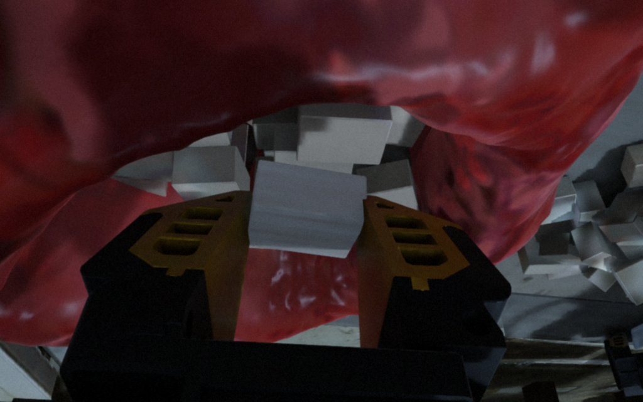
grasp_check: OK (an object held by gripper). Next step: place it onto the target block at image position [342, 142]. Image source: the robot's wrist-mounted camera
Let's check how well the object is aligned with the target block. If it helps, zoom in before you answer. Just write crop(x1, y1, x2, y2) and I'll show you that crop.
crop(90, 0, 430, 340)
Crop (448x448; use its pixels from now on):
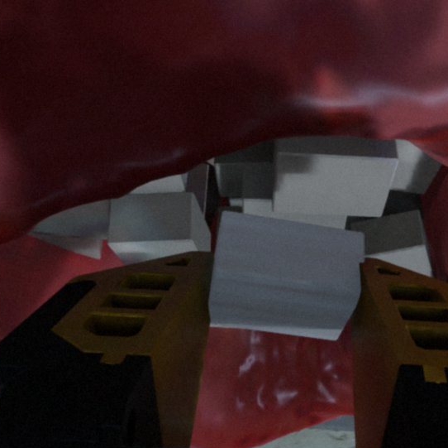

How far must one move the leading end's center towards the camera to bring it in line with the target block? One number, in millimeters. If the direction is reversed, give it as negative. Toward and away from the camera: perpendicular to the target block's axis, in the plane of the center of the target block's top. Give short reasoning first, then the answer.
Leading end at [284, 250], target block at [332, 187]
Gap along the axis ≈ 32.0 mm
Pushed straight on, it lands at [284, 160]
Its miss has a component of 29.1 px towards the camera
Scale that way ≈ 2.3 px/mm
Offset = 29.1 / 2.3 = 12.7 mm
Final answer: -12.7

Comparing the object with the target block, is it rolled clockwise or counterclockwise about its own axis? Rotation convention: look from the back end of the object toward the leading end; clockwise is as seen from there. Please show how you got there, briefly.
Across its leading end, its midline runs from [216, 239] to [350, 260]
Matched to the target block, that would run from [216, 244] to [352, 256]
So it's rolled about 7° clockwise
Final answer: clockwise

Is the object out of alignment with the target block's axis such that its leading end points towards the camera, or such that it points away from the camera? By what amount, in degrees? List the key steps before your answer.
If it were straight, the object would be seen about 54° from end-on
It's seen about 56° from end-on
Its back end leans 56 - 54 = 2° away from the camera, so its leading end points towards the camera
Final answer: towards, 2°

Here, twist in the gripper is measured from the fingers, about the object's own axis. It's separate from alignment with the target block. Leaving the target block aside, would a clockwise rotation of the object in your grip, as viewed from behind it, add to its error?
Yes

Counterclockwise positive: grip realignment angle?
+9°

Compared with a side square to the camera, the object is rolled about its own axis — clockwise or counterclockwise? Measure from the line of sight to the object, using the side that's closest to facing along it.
clockwise

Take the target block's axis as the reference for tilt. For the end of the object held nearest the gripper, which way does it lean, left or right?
left

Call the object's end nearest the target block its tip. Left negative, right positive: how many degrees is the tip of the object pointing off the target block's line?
3°

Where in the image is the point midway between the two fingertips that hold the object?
[284, 276]

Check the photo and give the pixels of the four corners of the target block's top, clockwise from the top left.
[276, 152], [400, 159], [381, 218], [271, 213]

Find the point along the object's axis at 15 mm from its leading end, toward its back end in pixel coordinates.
[281, 300]

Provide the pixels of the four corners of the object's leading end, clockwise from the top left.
[222, 208], [365, 231], [337, 286], [211, 267]

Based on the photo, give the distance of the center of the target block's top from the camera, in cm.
20.4 cm

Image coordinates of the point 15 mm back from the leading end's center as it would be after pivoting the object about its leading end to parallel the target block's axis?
[284, 299]

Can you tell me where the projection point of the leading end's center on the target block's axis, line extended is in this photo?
[337, 275]
